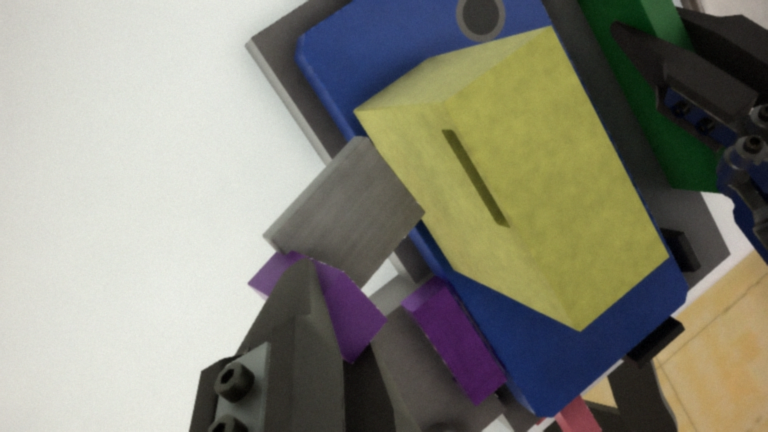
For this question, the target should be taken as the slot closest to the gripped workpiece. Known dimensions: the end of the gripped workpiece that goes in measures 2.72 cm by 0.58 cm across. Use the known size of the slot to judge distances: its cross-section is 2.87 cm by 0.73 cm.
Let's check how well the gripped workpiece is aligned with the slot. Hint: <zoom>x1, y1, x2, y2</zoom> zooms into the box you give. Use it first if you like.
<zoom>270, 0, 620, 350</zoom>
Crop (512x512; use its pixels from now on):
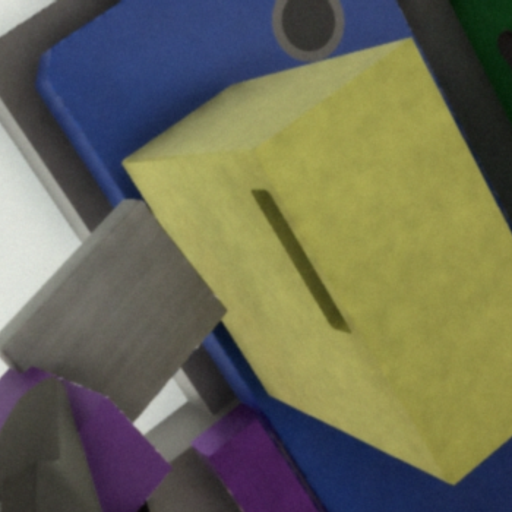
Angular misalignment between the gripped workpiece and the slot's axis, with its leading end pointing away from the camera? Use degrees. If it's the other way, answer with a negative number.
7
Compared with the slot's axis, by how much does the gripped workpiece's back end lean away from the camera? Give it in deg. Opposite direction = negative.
-7
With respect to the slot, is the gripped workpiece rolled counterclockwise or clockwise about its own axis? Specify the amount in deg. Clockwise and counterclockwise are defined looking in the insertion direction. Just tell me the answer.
10 degrees clockwise
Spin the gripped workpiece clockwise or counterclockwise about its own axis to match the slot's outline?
Counterclockwise
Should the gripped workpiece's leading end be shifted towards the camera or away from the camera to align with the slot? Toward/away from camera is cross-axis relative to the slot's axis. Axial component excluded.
Towards
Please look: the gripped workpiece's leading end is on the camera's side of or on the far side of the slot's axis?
Far side
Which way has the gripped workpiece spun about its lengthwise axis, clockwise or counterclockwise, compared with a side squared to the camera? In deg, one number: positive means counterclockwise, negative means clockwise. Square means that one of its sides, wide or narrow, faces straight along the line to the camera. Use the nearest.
-28
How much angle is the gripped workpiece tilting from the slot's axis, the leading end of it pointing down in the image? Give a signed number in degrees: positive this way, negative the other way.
-12
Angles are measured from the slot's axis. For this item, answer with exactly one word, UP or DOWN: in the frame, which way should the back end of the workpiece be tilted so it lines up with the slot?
UP
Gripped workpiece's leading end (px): x=178, y=255
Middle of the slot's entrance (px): x=301, y=262
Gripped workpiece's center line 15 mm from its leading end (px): x=122, y=318
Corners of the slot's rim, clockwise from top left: x=249, y=189, x=267, y=189, x=353, y=334, x=332, y=328
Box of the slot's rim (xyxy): [249, 189, 353, 334]
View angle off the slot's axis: 71 degrees
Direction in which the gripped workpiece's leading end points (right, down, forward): [0.63, -0.72, 0.29]
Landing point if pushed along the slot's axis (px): x=241, y=209
